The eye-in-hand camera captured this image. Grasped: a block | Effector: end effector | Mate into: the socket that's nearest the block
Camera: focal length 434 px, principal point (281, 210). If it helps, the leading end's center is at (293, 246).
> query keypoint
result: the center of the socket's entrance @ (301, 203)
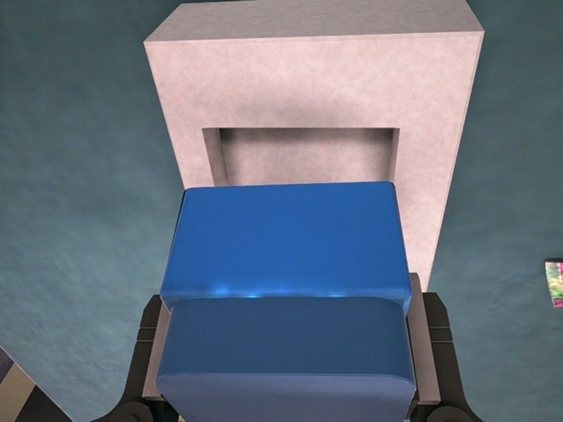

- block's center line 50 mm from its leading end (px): (289, 391)
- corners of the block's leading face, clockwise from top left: (184, 187), (393, 180), (377, 292), (223, 293)
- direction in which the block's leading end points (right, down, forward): [0.04, -0.75, 0.66]
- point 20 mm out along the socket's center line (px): (296, 239)
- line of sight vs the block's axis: 53 deg
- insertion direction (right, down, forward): [0.13, -0.66, 0.74]
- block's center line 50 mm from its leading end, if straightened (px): (273, 380)
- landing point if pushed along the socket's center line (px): (300, 203)
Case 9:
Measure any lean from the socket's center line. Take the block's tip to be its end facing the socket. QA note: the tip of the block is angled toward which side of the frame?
Left
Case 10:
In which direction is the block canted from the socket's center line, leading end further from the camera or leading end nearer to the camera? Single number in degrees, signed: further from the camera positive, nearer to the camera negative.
-7
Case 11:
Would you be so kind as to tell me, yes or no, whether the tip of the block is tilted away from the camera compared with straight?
No
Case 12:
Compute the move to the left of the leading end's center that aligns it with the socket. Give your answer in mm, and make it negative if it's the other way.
-0.6
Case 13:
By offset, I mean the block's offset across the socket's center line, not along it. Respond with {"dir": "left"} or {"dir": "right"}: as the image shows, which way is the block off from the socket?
{"dir": "left"}
